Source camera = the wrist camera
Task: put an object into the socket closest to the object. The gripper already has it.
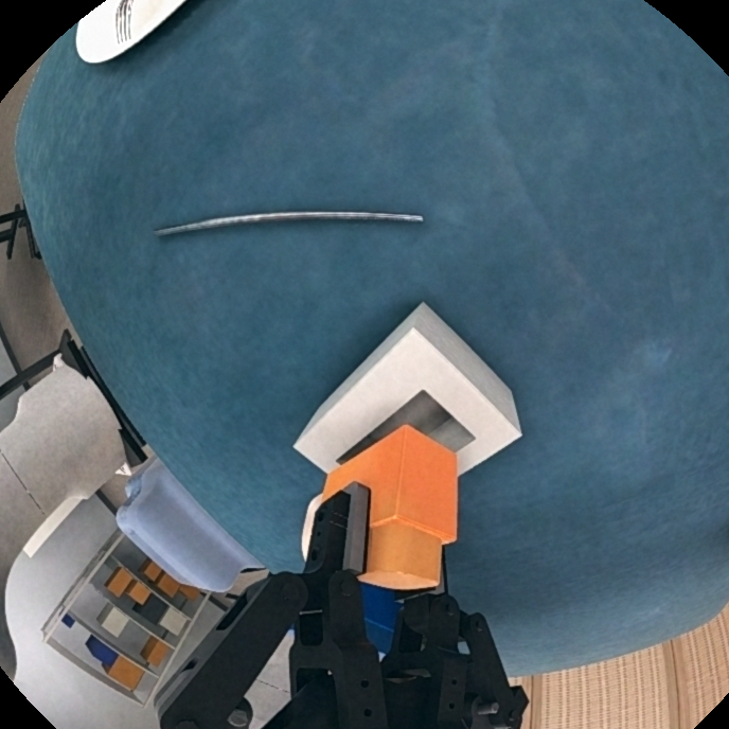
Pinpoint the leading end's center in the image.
(387, 466)
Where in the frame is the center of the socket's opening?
(400, 451)
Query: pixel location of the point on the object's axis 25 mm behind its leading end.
(380, 514)
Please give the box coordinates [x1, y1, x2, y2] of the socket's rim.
[334, 388, 476, 497]
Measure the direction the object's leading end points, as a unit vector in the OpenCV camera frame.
[0.14, -0.69, 0.71]
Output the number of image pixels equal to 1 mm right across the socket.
2.0
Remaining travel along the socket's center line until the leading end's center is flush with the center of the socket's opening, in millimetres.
9.7 mm
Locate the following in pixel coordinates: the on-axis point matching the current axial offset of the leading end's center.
(397, 464)
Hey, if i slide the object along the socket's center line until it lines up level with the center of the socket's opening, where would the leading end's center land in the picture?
(390, 453)
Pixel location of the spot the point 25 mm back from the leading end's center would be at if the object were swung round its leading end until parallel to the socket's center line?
(374, 506)
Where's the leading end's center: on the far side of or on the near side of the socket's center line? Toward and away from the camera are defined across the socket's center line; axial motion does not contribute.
far side
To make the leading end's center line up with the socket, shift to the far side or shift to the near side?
near side
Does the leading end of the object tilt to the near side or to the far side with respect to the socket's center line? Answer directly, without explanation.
near side
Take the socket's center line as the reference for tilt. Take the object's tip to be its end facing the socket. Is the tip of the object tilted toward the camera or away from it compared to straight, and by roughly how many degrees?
Toward the camera, 14°
